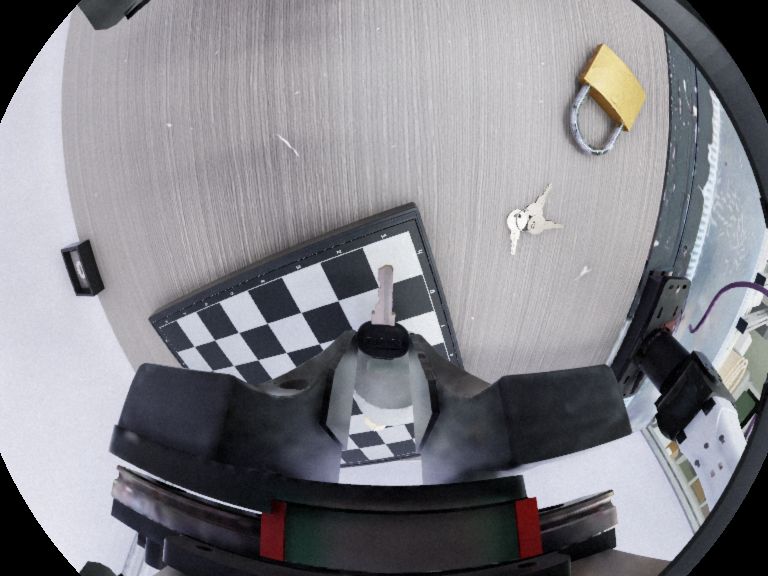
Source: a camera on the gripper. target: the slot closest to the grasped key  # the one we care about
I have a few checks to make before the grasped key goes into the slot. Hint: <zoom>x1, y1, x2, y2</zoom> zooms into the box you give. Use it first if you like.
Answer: <zoom>330, 250, 480, 400</zoom>
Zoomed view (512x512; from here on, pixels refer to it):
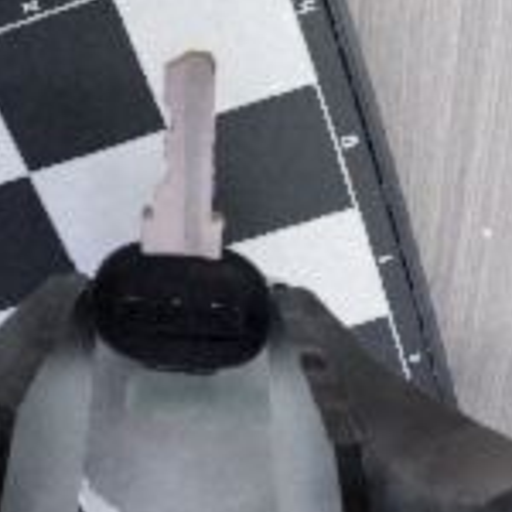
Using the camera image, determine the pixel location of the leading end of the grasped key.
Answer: (180, 360)
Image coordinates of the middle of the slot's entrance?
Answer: (214, 396)
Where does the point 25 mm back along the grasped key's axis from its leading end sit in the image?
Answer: (181, 266)
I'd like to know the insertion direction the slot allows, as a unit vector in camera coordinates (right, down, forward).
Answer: [0.00, 0.62, 0.79]
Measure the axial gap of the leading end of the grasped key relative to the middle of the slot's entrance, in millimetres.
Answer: 14
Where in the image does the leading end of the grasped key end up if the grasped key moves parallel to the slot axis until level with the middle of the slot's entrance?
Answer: (181, 394)
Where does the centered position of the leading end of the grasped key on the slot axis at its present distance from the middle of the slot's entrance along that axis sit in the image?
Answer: (216, 362)
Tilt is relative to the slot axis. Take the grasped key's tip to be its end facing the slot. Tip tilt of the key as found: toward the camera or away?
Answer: As found, the tip is tilted 7.3° toward the camera.
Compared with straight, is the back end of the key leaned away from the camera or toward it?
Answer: Away from the camera
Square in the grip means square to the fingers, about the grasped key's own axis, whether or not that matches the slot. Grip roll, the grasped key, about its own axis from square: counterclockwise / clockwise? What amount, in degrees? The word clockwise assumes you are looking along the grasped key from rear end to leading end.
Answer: 5.1° clockwise
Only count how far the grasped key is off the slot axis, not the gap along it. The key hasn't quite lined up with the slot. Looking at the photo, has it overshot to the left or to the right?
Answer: It has overshot to the left.
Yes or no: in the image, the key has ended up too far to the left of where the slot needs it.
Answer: Yes
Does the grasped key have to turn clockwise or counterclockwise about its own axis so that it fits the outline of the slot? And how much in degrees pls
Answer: 4.7° counterclockwise
